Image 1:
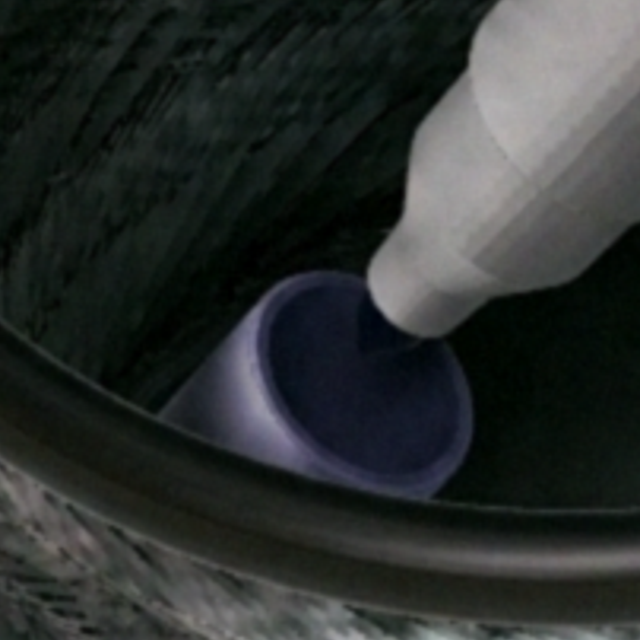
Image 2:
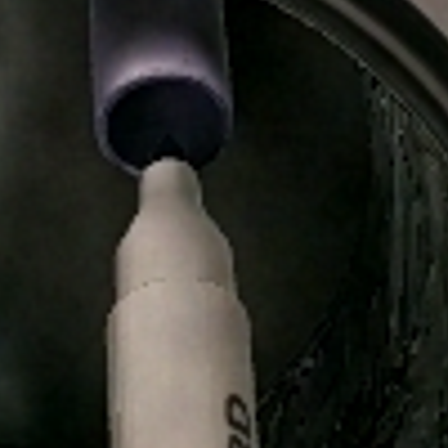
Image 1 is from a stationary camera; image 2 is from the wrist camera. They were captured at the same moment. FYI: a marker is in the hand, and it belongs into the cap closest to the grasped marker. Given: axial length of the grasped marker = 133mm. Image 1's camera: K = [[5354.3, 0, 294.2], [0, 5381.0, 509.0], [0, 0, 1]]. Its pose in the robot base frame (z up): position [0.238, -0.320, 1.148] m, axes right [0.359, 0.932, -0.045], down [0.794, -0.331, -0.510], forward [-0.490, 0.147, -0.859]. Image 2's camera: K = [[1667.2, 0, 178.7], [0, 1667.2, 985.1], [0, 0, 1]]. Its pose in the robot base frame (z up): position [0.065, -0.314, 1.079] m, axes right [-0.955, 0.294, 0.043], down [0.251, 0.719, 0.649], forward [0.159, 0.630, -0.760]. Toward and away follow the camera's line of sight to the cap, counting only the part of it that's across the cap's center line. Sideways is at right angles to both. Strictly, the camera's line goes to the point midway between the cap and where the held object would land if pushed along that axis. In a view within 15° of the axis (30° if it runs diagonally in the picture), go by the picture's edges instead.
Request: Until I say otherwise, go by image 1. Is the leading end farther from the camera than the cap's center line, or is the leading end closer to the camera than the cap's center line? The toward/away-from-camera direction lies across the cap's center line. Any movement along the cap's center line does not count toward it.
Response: closer

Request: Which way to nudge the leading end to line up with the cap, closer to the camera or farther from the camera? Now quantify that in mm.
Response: 1 mm farther

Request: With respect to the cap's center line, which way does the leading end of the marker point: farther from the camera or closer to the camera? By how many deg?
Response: 1 degree farther
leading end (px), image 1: x=366, y=343
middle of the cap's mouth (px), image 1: x=364, y=379
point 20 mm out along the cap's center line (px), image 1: x=533, y=203
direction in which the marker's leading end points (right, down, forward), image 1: [-0.47, 0.49, 0.74]
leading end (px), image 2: x=166, y=139
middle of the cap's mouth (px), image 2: x=164, y=128
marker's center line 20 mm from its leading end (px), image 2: x=174, y=282
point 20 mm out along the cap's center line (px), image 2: x=175, y=271
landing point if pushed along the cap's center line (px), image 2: x=164, y=115
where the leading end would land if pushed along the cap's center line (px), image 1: x=338, y=372
